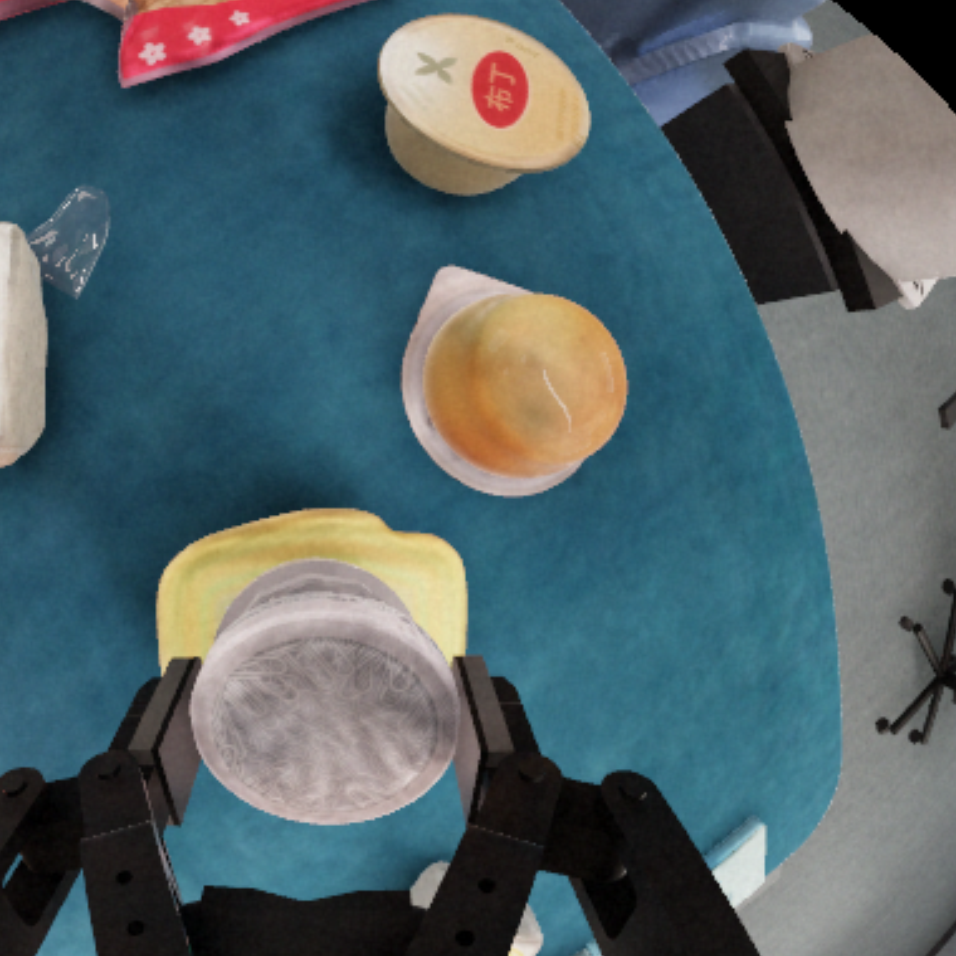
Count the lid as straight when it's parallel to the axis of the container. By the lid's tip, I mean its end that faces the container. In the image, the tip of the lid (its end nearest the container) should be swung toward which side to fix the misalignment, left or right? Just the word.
left
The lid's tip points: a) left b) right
b
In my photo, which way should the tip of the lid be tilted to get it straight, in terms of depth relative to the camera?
Away from the camera
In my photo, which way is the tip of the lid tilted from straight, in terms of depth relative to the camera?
Toward the camera
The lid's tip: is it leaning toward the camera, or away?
toward
